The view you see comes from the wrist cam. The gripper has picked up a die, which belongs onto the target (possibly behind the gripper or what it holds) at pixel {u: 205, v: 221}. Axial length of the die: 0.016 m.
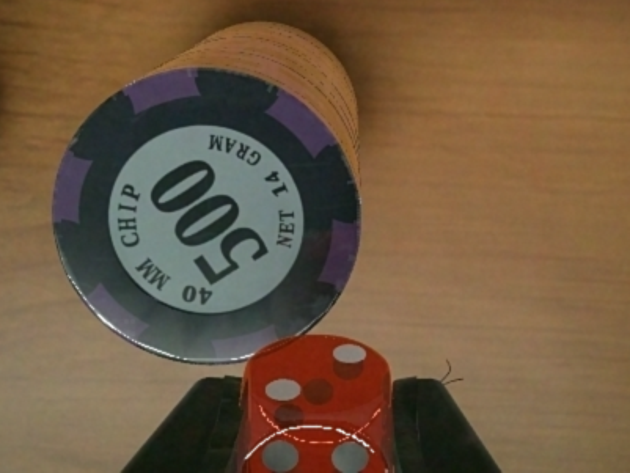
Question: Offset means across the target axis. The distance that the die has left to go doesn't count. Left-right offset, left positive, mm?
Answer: -18.3 mm
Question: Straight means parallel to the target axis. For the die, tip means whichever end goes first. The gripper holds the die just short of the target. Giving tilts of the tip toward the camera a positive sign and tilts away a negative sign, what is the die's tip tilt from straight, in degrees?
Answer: +5°
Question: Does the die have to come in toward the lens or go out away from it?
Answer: in
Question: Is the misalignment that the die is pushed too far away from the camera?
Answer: Yes
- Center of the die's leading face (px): (318, 391)
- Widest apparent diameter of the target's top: 312 px
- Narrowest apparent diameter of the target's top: 295 px
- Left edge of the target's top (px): (53, 185)
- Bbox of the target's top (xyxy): [51, 66, 361, 366]
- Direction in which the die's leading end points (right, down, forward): [0.01, -0.26, 0.97]
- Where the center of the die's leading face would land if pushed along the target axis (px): (320, 346)
